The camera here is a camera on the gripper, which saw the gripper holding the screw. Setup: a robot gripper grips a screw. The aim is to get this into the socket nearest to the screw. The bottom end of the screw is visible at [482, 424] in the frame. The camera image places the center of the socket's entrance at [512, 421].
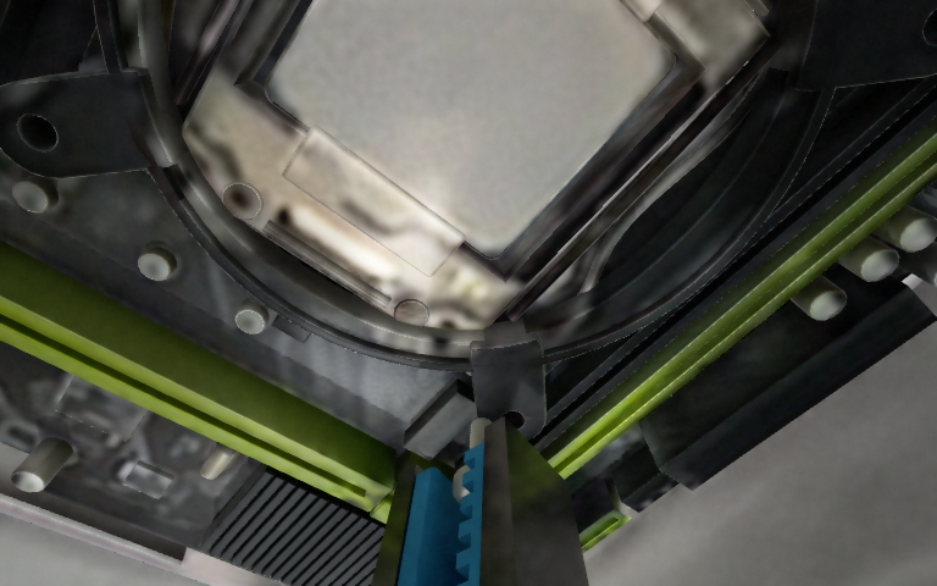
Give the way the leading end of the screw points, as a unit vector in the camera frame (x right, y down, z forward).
[0.04, -0.49, 0.87]

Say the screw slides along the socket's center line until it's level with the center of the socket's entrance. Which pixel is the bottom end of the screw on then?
[482, 422]

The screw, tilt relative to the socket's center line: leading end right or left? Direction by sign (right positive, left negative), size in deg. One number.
5
